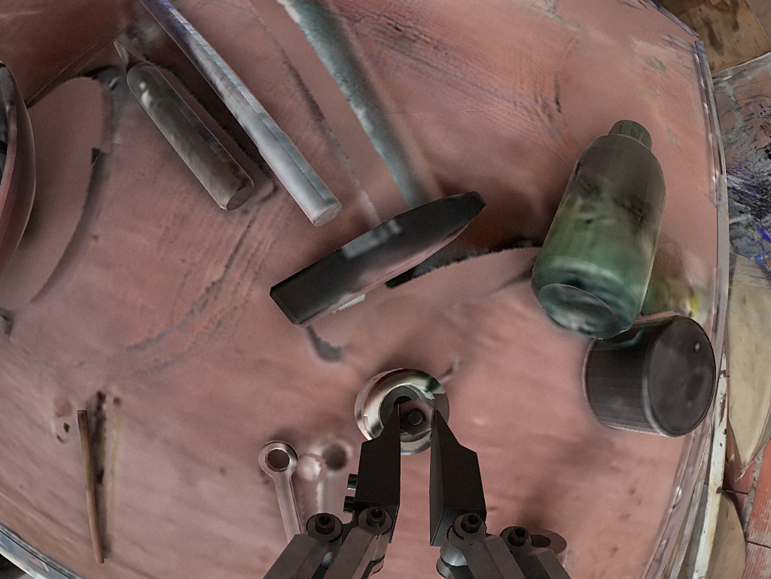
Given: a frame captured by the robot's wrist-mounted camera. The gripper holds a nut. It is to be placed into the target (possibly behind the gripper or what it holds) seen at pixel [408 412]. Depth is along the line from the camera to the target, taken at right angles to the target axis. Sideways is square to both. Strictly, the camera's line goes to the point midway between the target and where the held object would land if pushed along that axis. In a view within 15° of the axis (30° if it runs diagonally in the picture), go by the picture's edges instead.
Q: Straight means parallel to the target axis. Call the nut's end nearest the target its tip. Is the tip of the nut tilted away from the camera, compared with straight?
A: Yes

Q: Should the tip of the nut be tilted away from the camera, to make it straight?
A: No

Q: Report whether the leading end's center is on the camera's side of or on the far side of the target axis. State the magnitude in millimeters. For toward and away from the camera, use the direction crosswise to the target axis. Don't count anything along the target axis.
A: Far side, 1.5 mm

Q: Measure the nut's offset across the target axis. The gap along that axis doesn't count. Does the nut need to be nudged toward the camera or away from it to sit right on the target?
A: Toward it

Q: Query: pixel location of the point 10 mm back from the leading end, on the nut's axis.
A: (415, 417)

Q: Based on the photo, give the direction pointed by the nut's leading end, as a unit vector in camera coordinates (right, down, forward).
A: [-0.03, 0.30, 0.95]

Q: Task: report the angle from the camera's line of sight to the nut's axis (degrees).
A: 5.5°

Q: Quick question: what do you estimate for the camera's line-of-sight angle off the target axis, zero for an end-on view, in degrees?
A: 14.9°

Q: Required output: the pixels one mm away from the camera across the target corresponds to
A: 2.3
